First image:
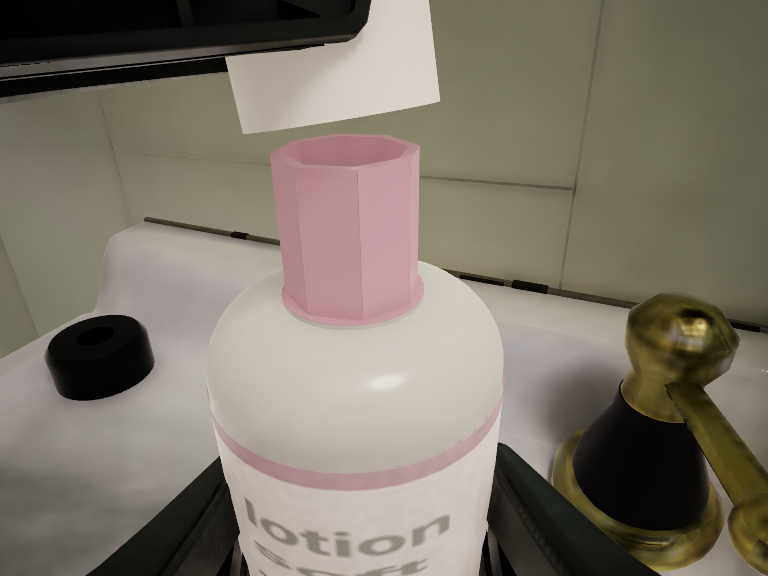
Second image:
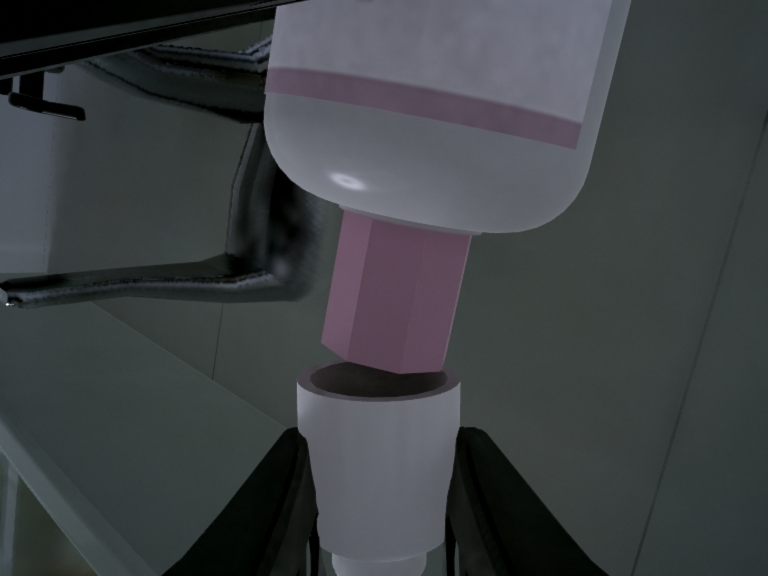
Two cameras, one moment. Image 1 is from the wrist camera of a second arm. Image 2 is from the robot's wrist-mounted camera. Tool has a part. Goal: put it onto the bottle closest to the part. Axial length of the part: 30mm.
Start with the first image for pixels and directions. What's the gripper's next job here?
Swing the part's rear end 7° right and 9° closer to the camera, pivoting on its leading end. Then guide it straight on.
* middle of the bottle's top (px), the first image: (345, 149)
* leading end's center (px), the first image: (341, 116)
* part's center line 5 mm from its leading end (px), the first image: (334, 72)
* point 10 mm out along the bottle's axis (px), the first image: (340, 62)
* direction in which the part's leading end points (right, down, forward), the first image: [0.15, 0.93, 0.33]
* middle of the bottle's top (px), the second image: (384, 350)
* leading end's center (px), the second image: (378, 376)
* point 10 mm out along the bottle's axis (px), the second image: (372, 414)
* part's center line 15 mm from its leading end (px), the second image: (379, 474)
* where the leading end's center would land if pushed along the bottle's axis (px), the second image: (383, 350)
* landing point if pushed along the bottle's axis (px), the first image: (343, 149)
